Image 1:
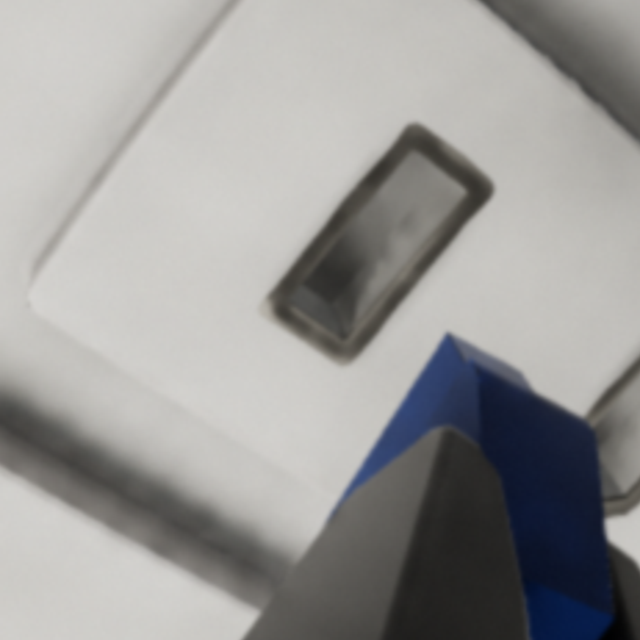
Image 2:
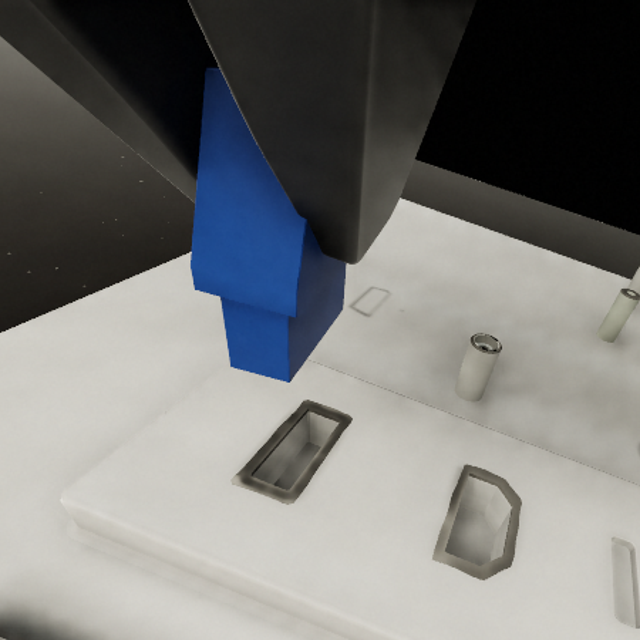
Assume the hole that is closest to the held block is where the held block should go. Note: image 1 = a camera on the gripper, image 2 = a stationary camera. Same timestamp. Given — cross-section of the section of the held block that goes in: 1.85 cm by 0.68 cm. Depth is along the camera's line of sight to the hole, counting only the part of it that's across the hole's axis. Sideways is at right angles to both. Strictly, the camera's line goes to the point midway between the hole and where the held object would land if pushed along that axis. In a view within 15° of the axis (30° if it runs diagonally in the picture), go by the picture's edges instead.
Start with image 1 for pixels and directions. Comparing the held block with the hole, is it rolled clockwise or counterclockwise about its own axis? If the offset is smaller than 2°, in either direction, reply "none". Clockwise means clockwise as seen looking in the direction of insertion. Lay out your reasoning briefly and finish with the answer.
Across its leading end, its midline runs from (358, 543) to (484, 351)
Matched to the hole, that would run from (345, 536) to (497, 359)
So it's rolled about 8° counterclockwise
=> Counterclockwise

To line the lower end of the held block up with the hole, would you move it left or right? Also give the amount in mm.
Right, 4.1 mm

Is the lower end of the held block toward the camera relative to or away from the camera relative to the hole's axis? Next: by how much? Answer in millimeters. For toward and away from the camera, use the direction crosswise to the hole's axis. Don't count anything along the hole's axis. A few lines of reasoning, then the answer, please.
Image 1: leading end at (419, 450), hole at (377, 247)
Image 2: leading end at (294, 334), hole at (299, 445)
Let g be the gap along the axis, d the offset away from image 1's camera, and s the offset to the right in image 1
s ≈ -4.1 mm
In image 1 it looks 15.2 mm out along the axis: 0.35 g + 0.94 d + 0.05 s = 15.2
In image 2 it looks 14.4 mm out along the axis: 0.65 g - 0.64 d + 0.4 s = 14.4
Solving: g = 29.9 mm, d = 5.3 mm
=> Away, 5.3 mm
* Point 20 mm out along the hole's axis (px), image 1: (417, 322)
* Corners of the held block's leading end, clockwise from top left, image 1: (447, 331), (521, 371), (394, 559), (321, 527)
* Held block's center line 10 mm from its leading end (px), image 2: (293, 259)
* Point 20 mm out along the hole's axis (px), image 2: (299, 361)
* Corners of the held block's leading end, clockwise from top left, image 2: (298, 296), (343, 309), (289, 382), (229, 366)
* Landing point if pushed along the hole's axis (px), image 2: (295, 474)
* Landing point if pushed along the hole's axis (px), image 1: (361, 310)

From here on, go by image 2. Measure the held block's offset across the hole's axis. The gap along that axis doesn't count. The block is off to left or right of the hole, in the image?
Left

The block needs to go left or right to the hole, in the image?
Right
